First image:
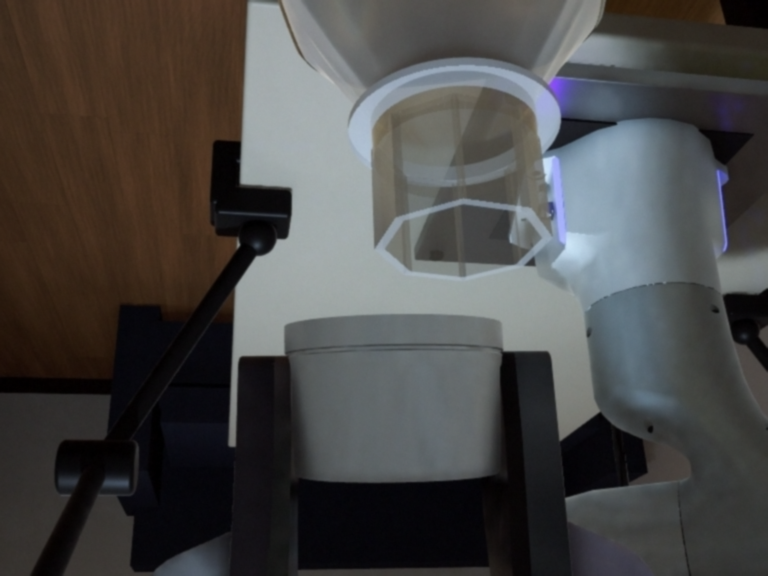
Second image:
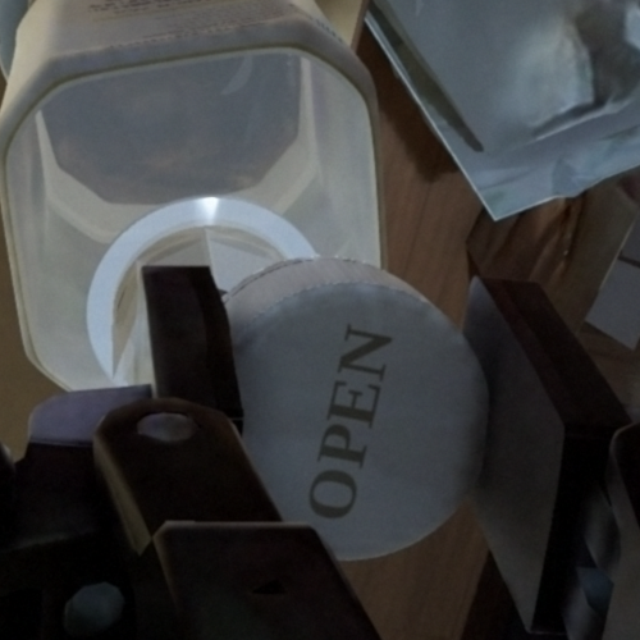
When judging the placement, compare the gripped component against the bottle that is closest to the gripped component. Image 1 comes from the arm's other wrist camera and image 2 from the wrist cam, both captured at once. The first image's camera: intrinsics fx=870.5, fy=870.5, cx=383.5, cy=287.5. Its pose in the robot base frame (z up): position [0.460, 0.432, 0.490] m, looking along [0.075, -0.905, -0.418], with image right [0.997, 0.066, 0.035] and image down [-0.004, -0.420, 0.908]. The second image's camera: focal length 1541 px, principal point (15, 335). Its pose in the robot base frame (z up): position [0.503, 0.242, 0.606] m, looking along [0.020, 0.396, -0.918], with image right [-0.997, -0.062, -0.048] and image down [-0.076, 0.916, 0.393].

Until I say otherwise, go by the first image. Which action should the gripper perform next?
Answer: Swing the gripped component's tail end 16 degrees closer to the camera, pivoting on its leading end. Move the gripped component 10.8 mm right and 2.5 mm closer to the camera. Then guide it straight on.
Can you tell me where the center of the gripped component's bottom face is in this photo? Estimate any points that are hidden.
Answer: (392, 324)
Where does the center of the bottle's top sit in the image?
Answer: (462, 243)
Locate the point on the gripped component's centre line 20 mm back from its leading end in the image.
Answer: (396, 466)
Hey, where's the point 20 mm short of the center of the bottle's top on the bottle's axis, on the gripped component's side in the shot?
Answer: (473, 373)
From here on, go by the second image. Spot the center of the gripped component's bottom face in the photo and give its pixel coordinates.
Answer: (317, 388)
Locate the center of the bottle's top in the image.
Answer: (218, 373)
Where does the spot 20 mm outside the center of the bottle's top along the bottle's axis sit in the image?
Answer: (231, 447)
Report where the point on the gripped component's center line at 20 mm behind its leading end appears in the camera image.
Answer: (348, 419)
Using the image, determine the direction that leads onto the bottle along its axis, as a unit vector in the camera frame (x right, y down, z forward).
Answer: [0.05, -0.39, 0.92]
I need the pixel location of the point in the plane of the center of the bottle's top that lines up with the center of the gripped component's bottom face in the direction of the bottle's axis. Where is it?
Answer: (306, 350)
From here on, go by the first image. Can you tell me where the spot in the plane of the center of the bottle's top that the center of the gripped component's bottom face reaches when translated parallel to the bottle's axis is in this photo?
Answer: (390, 256)
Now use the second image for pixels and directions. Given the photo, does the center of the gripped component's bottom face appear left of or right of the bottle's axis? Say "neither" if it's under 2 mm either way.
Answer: right
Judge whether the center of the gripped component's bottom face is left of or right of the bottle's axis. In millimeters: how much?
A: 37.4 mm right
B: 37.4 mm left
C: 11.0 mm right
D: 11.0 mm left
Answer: C
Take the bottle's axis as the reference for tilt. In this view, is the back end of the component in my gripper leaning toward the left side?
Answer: No
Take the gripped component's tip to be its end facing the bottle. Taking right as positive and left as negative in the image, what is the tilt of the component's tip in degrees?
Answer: -5°
